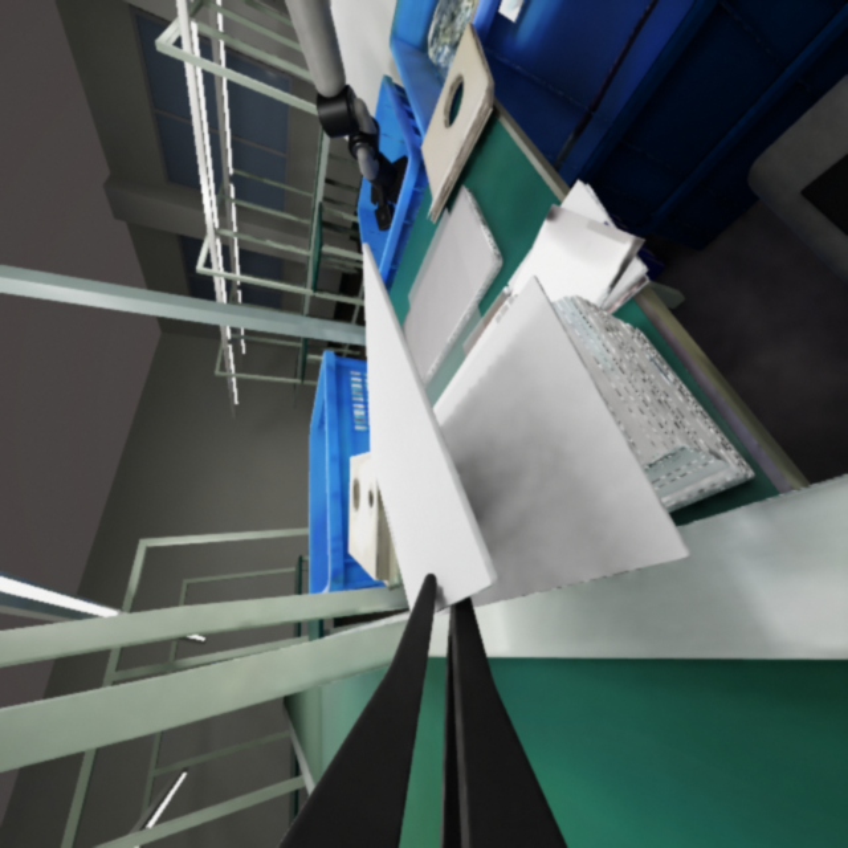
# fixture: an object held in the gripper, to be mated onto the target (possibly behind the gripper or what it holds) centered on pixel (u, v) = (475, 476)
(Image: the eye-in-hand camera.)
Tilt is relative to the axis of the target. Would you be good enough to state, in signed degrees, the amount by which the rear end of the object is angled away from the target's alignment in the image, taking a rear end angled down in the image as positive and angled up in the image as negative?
+13°
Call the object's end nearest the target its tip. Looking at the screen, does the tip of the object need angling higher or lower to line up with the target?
Lower
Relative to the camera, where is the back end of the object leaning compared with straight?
Away from the camera
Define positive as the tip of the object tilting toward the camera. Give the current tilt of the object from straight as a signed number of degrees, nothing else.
11
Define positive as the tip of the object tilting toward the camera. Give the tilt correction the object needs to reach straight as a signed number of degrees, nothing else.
-11
